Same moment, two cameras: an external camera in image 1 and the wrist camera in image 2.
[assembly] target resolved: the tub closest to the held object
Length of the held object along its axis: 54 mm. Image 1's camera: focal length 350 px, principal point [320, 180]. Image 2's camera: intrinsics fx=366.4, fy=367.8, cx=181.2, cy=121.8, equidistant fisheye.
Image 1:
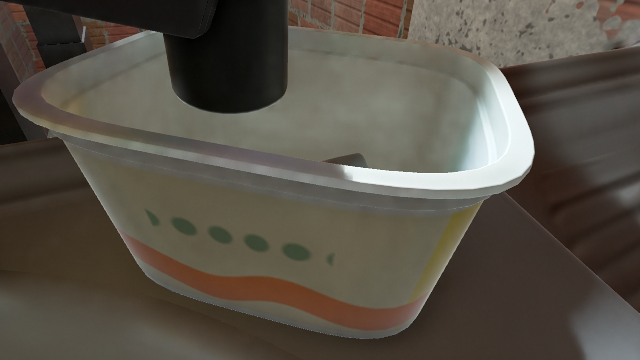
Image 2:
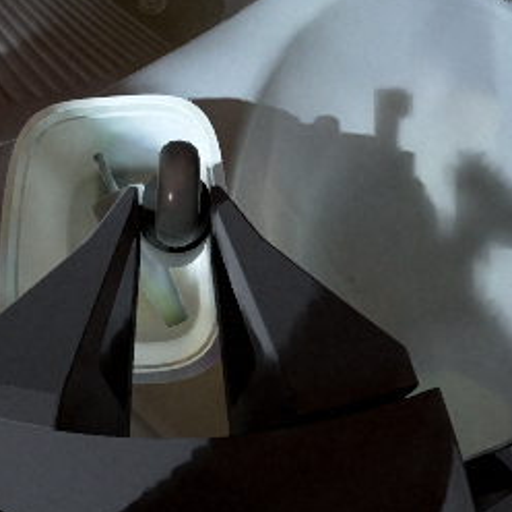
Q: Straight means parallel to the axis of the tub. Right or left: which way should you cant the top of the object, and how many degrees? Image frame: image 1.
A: Left, 2 degrees

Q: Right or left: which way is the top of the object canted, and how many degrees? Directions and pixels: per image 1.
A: Right, 2 degrees

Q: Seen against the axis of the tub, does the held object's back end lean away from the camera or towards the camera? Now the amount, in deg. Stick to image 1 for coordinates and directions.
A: Towards, 5°

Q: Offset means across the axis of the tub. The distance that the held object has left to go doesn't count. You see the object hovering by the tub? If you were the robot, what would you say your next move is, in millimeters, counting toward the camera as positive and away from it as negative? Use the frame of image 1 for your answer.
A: -20.3 mm

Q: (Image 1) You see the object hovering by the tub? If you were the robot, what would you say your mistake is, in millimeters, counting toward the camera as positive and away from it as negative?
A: +20.3 mm

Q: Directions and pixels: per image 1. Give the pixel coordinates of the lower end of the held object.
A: [231, 86]

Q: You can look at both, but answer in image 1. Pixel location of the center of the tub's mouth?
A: [289, 69]

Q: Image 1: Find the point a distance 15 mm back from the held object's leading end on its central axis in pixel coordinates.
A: [226, 12]

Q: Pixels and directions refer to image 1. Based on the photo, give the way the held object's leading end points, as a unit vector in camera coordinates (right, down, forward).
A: [-0.10, 0.74, 0.67]

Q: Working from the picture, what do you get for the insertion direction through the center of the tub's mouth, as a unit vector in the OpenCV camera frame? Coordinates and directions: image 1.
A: [-0.04, 0.80, 0.60]

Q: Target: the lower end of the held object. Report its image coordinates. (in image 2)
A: [173, 235]

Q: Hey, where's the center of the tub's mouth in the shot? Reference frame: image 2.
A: [108, 227]

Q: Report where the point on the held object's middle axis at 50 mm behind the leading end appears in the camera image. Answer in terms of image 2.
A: [179, 174]

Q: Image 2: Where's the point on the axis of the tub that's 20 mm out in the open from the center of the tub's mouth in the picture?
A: [95, 213]

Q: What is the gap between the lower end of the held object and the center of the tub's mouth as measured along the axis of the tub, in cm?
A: 0.37 cm

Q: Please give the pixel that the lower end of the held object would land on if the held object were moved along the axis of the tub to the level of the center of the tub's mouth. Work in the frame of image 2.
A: [173, 237]

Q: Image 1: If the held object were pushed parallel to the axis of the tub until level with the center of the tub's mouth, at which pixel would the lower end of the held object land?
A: [233, 102]

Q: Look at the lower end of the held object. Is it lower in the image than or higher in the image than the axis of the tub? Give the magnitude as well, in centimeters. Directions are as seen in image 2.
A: Lower, 0.34 cm

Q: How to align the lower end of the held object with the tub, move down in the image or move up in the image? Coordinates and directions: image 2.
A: Up

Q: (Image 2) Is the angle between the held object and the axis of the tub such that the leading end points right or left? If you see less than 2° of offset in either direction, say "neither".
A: Left

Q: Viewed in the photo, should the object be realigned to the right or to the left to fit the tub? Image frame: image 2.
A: Left

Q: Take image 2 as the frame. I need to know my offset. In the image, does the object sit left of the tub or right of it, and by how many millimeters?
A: Right of it, 24.4 mm
